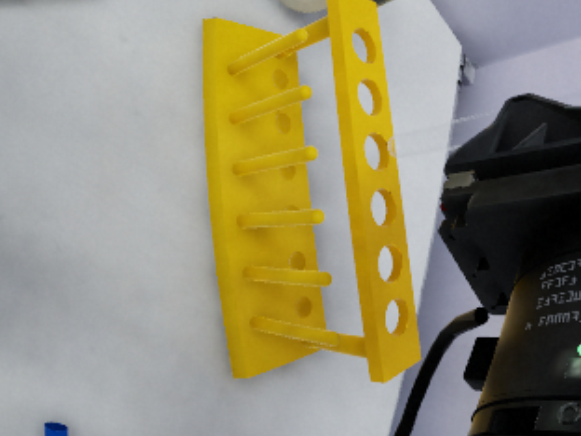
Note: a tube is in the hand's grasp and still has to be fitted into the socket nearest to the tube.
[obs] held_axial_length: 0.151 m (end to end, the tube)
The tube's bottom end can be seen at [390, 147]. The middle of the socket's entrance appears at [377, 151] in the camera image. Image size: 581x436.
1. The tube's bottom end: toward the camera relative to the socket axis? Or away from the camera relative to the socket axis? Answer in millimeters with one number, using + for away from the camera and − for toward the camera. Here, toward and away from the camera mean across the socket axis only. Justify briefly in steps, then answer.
Leading end at [390, 147], socket at [377, 151]
Gap along the axis ≈ 2.9 mm
Pushed straight in, it lands at [386, 148]
Its miss has a component of 9.1 px away from the camera
Scale that way ≈ 1.02 px/mm
Offset = 9.1 / 1.02 = 8.9 mm
Final answer: +8.9
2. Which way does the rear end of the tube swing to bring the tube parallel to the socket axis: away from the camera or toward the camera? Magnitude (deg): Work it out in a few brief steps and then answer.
If it were straight, the tube would be seen about 55° from end-on
It's seen about 55° from end-on
Its rear end leans 55 - 55 = 0°
Final answer: 0°
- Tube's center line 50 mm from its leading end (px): [467, 132]
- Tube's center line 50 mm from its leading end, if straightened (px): [467, 131]
